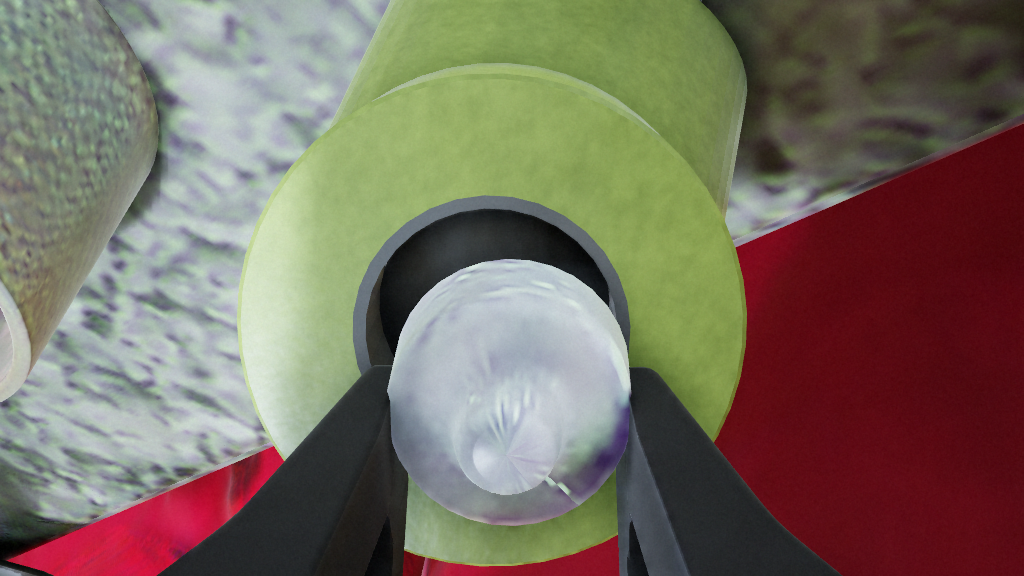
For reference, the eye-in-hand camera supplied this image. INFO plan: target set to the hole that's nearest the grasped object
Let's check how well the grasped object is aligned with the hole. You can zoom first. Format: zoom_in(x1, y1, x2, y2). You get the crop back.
zoom_in(230, 66, 740, 576)
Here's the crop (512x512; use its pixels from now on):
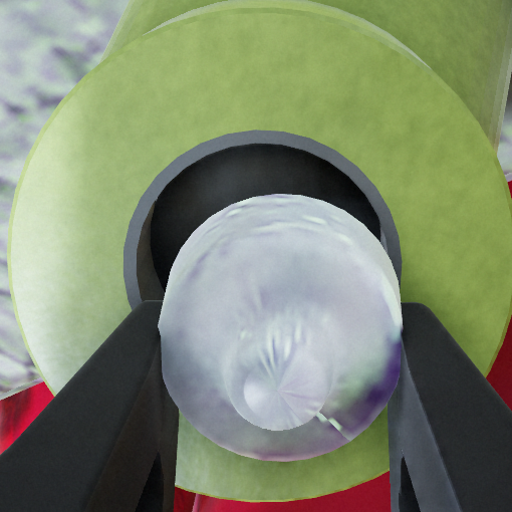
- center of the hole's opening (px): (262, 268)
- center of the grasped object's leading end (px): (283, 302)
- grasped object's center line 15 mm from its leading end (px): (279, 362)
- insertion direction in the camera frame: [0.01, -0.23, 0.97]
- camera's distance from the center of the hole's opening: 13.0 cm
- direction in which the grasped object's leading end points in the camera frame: [0.02, -0.28, 0.96]
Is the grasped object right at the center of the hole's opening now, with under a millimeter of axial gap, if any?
no
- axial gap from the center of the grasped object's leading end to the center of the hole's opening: 12 mm
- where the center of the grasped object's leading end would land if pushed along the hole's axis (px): (284, 269)
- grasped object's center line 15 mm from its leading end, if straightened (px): (281, 353)
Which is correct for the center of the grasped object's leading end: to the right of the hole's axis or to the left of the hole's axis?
right
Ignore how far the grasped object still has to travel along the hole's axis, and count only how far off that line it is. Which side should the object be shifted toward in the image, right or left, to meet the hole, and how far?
Left, 2 mm
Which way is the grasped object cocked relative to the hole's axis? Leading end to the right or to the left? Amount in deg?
0 degrees
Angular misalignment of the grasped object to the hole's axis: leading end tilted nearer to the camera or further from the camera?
nearer
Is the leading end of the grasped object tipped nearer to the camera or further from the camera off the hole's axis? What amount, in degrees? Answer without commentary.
3 degrees nearer
